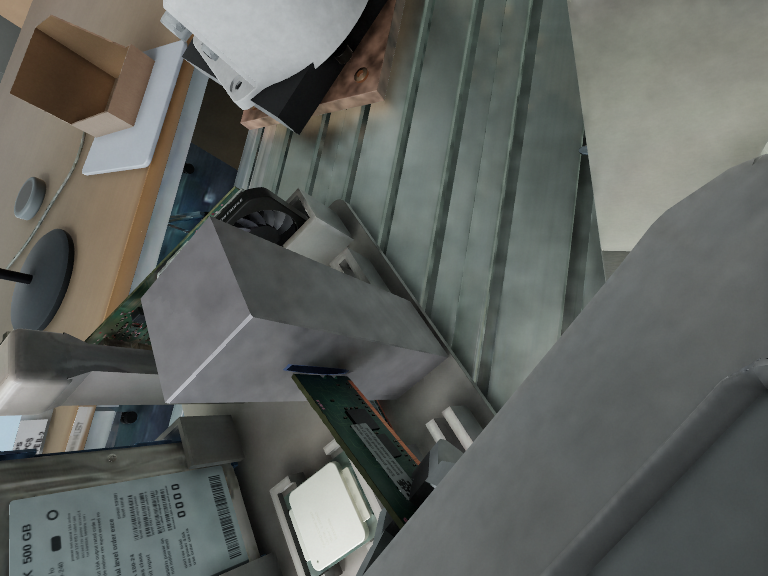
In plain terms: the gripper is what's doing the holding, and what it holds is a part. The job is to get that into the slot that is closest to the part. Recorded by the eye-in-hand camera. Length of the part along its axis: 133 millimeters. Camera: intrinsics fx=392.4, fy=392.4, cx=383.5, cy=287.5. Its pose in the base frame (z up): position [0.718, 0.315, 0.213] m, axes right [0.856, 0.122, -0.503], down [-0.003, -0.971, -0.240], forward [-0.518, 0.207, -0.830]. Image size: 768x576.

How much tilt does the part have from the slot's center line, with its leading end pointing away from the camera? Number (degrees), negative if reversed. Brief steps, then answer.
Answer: If it were straight, the part would be seen about 66° from end-on
It's seen about 59° from end-on
Its rear end leans 66 - 59 = 7° toward the camera, so its leading end points away from the camera
Final answer: 7
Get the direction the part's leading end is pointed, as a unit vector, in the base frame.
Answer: [-0.82, 0.58, -0.02]
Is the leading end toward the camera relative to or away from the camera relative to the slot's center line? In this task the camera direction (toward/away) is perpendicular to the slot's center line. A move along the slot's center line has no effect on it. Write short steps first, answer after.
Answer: Leading end at (321, 376), slot at (318, 370)
Gap along the axis ≈ 1.0 mm
Pushed straight in, it lands at (320, 374)
Its miss has a component of 4.0 px away from the camera
Scale that way ≈ 1.1 px/mm
Offset = 4.0 / 1.1 = 3.6 mm
Final answer: away
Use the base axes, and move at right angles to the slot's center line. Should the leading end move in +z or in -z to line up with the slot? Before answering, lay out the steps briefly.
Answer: Move right ≈ 0.0 mm, along [0.63, 0.57, -0.53]
Move away from the camera ≈ -3.7 mm, along [-0.40, -0.36, -0.85]
z: 0.0 × -0.53 + -3.7 × -0.85 = 3.1 mm
Final answer: +z
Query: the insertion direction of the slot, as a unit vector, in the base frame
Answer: [-0.67, 0.74, 0.00]
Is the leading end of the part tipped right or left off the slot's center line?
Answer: left
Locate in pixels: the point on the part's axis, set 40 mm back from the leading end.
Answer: (387, 460)
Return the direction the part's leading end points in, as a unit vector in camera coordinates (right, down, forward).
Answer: [-0.62, -0.55, 0.56]
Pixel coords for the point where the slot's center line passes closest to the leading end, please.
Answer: (320, 372)
